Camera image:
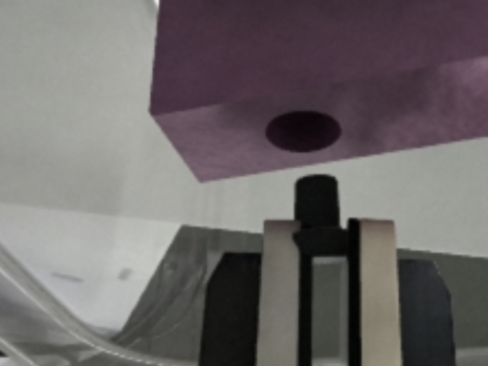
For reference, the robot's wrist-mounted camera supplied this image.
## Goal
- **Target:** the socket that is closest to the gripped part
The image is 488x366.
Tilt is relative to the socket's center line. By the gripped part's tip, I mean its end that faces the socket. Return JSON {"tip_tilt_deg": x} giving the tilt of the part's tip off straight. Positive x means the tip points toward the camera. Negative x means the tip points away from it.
{"tip_tilt_deg": 17}
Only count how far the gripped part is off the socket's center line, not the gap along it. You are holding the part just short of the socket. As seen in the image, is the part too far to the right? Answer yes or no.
Yes
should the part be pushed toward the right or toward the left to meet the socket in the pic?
toward the left
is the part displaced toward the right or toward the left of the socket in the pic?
toward the right
